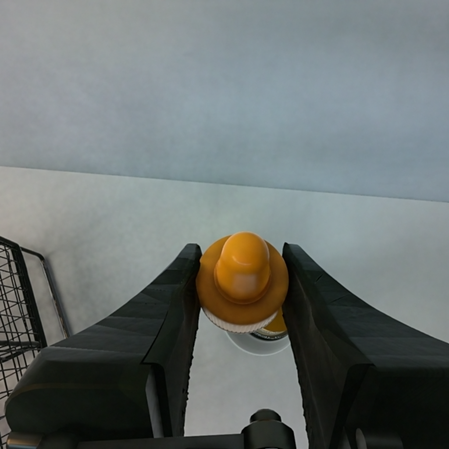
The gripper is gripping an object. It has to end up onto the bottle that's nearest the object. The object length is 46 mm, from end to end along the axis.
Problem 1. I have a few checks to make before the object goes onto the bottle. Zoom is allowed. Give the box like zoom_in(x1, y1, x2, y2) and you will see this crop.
zoom_in(120, 200, 350, 430)
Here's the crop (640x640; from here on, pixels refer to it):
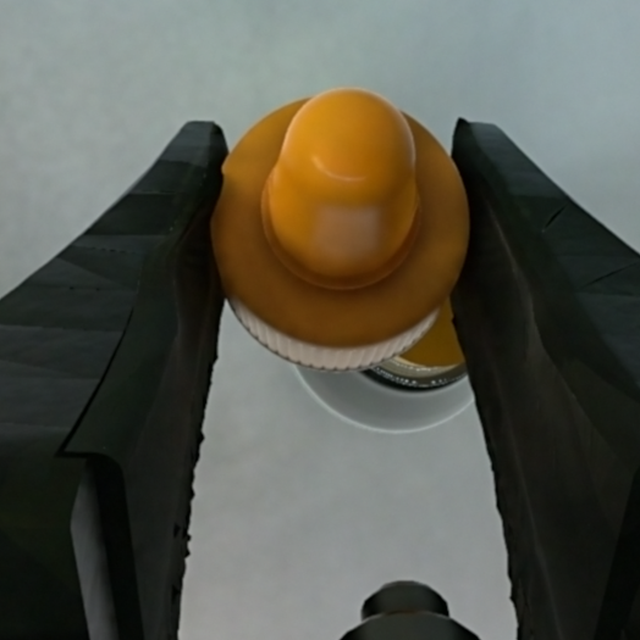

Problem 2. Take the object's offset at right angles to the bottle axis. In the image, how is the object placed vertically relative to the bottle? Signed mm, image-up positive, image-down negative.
+2.7 mm

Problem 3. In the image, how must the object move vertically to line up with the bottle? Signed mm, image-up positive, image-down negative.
-2.7 mm

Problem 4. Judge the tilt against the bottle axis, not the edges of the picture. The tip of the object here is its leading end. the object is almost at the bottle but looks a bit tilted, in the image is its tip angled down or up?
its tip is angled down.

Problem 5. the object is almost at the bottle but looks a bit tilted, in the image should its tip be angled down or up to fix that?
its tip should be angled up.

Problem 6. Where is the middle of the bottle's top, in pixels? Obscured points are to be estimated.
(432, 288)

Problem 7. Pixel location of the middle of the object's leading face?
(334, 248)

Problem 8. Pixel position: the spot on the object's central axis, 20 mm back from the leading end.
(341, 211)

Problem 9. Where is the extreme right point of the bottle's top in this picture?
(507, 288)

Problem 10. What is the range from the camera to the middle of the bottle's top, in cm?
15.5 cm

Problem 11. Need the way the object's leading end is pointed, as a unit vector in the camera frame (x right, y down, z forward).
[0.01, 0.40, 0.92]

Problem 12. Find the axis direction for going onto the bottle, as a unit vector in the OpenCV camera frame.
[0.01, 0.32, 0.95]

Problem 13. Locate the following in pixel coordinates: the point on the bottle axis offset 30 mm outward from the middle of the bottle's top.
(463, 271)

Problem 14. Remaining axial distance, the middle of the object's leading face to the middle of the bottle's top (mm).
Unclear when looking along the axis: about 22 to 38 mm. A look from the side would help.

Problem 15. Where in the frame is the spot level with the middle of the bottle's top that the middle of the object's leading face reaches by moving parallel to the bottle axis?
(327, 272)

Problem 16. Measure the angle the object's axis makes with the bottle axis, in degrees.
5
